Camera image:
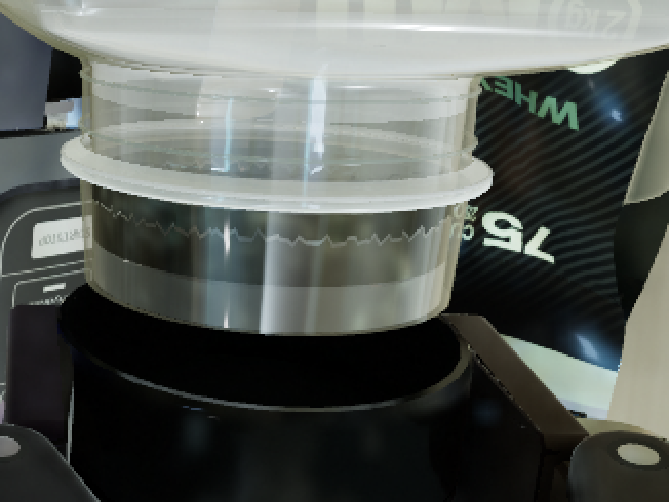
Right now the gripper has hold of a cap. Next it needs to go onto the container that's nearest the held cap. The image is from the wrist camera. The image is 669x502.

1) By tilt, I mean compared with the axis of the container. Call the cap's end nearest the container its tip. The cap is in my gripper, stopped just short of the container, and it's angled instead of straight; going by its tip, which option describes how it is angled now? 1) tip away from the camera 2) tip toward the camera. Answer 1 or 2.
2
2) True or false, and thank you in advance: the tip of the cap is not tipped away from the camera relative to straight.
True
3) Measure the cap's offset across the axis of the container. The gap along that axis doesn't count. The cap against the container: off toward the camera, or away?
toward the camera
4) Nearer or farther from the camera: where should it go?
farther
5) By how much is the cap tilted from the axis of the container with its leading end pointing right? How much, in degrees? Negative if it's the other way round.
1
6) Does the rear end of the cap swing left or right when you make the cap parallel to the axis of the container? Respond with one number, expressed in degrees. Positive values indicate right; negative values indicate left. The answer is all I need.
1
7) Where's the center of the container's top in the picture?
(263, 279)
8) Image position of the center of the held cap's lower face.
(259, 323)
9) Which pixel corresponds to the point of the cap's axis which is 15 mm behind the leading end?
(250, 426)
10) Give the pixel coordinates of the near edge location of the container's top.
(260, 335)
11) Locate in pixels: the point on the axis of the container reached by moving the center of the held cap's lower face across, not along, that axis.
(261, 315)
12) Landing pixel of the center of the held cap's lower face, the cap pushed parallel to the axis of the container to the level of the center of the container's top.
(261, 286)
